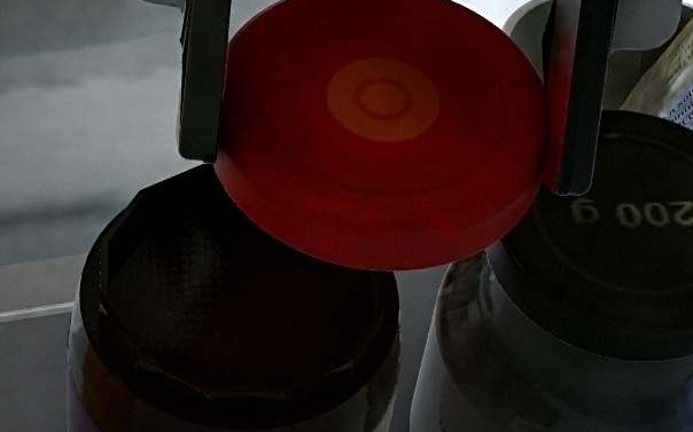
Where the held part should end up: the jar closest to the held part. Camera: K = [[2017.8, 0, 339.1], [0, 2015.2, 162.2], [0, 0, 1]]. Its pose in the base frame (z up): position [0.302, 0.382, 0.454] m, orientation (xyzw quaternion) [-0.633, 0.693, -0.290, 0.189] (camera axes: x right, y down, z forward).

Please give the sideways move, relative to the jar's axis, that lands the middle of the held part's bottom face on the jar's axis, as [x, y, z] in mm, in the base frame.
[-6.4, 23.7, 0.0]

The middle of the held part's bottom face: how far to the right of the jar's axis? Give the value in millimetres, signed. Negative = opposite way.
21.5

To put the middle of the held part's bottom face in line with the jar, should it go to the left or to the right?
left

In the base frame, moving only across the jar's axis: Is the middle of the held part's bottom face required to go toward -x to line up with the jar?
yes

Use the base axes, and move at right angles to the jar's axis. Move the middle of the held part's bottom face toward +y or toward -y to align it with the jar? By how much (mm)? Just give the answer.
23.7 mm +y

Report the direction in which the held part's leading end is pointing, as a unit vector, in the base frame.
[-0.01, 0.00, -1.00]

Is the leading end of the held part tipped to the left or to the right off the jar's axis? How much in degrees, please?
0°

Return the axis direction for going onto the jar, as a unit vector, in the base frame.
[0.00, 0.00, -1.00]

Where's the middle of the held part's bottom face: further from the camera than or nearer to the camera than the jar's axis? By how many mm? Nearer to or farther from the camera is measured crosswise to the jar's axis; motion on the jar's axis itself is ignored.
11.8 mm further
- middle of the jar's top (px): (242, 273)
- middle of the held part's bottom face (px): (376, 138)
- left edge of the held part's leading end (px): (208, 113)
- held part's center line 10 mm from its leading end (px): (382, 102)
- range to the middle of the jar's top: 39.8 cm
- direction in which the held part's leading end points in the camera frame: [-0.10, 0.65, 0.75]
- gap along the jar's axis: 32.4 mm
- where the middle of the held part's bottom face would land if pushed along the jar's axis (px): (357, 243)
